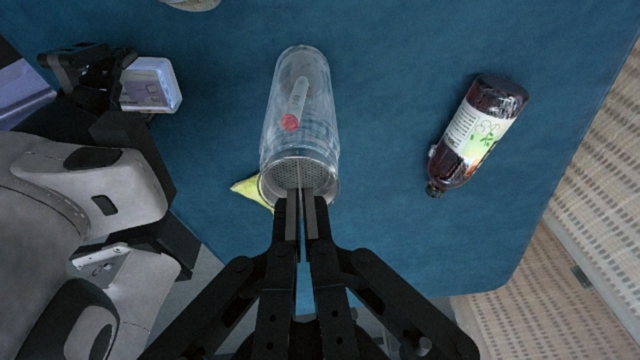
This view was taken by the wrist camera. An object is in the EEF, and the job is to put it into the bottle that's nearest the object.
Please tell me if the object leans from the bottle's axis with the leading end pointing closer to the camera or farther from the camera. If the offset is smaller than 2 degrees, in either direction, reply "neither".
neither
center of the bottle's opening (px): [298, 175]
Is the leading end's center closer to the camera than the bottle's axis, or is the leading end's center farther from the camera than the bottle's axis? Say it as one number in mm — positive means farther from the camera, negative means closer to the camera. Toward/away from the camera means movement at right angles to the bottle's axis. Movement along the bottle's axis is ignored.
-22
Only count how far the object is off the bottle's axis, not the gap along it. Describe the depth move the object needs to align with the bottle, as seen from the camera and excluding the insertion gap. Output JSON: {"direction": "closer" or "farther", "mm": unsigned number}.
{"direction": "farther", "mm": 22}
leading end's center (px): [299, 174]
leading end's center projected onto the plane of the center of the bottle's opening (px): [300, 152]
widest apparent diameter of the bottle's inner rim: 70 px
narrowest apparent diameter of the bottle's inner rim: 51 px
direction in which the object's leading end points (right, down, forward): [-0.02, -0.69, 0.72]
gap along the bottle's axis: 23 mm
